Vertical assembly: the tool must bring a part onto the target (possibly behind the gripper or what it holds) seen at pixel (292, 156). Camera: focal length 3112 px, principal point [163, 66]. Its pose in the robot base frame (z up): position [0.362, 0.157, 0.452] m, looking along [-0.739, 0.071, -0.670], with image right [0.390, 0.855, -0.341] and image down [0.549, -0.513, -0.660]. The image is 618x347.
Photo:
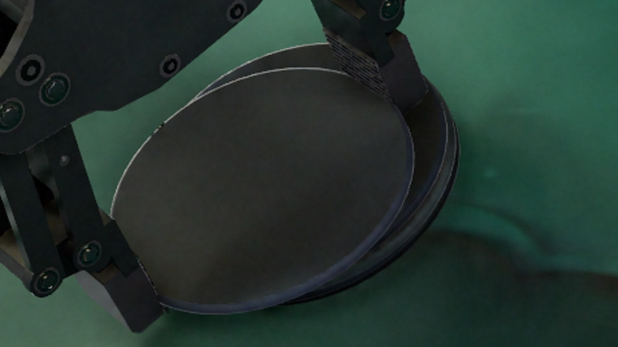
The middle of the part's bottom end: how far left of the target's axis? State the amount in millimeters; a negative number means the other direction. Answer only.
8.7

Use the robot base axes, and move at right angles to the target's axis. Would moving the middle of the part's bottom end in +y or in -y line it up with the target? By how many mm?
+y, 9.8 mm

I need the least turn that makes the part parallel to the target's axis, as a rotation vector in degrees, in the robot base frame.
[0, 1, 0]

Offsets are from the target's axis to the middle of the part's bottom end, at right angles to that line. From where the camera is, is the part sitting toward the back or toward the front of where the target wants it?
front

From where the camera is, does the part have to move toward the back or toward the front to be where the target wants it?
back

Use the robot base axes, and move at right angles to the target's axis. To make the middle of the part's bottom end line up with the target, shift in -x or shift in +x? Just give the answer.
-x

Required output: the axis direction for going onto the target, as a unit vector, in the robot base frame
[0.00, 0.00, -1.00]

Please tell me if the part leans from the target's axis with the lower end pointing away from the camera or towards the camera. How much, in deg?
towards, 1.3 degrees

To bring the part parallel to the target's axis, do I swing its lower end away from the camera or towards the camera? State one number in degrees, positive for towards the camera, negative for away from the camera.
-1.3
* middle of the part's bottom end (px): [261, 192]
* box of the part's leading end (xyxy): [112, 74, 415, 317]
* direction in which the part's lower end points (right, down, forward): [0.35, 0.67, 0.65]
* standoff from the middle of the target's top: 4.1 mm
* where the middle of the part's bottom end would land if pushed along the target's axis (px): [268, 205]
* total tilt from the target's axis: 1.3 degrees
